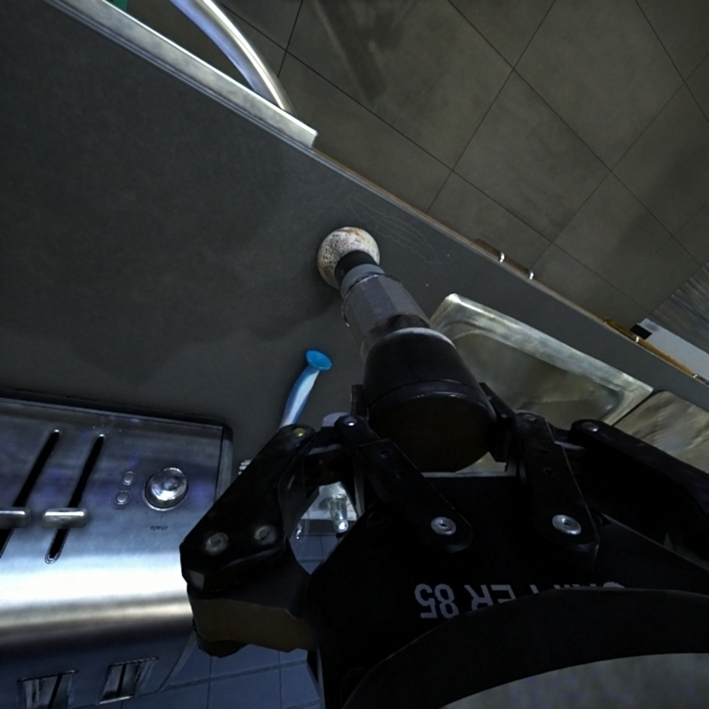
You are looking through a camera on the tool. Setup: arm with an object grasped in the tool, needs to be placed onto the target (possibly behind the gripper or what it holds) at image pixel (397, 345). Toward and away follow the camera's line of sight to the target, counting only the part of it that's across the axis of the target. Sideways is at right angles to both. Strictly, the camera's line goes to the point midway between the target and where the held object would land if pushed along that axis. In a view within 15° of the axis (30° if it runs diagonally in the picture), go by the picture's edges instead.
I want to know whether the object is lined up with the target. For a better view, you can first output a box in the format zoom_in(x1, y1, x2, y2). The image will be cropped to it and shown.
zoom_in(320, 220, 590, 490)
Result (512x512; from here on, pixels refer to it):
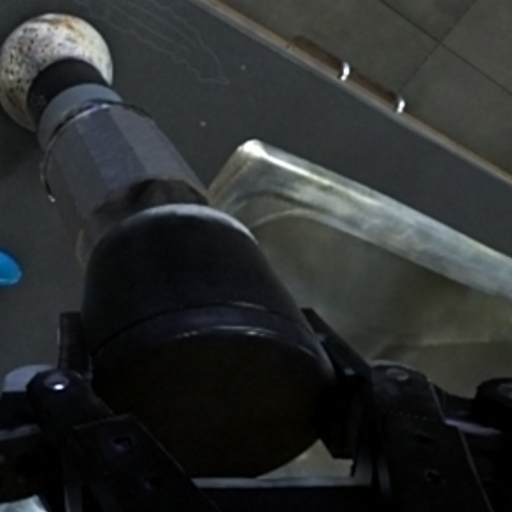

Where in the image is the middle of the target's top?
(146, 237)

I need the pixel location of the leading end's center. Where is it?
(171, 274)

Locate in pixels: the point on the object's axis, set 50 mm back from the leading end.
(201, 417)

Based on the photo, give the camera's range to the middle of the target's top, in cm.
20.8 cm

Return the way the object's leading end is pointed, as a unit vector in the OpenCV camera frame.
[0.00, -0.63, 0.78]

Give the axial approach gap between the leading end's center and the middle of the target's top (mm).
29 mm

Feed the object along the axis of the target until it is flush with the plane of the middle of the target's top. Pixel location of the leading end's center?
(139, 218)

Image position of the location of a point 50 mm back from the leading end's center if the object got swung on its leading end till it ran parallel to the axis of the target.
(250, 413)

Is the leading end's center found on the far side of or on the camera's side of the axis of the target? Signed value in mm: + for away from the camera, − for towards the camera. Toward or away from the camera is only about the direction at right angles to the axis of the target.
-9

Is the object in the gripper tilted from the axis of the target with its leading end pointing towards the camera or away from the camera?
away

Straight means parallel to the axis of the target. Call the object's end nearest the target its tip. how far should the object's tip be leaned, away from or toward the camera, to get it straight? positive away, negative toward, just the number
-6.3°

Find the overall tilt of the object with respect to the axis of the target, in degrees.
13.1 degrees
